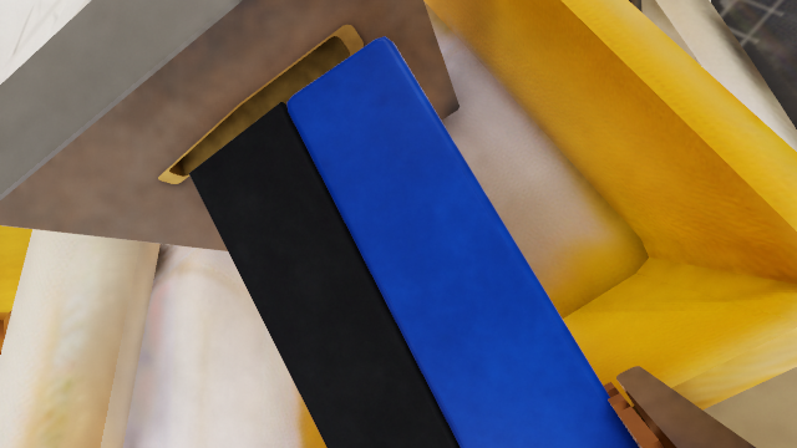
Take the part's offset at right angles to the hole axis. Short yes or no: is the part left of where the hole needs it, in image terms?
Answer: No

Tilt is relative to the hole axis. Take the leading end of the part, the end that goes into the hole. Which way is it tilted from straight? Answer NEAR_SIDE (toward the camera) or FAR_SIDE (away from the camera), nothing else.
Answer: NEAR_SIDE

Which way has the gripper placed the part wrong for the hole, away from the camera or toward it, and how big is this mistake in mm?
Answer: Toward the camera, 9 mm.

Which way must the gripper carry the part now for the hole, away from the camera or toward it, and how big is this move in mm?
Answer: Away from the camera, 9 mm.

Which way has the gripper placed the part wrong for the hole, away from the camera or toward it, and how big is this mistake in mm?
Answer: Toward the camera, 9 mm.

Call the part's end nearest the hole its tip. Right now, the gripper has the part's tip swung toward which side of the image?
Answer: Left
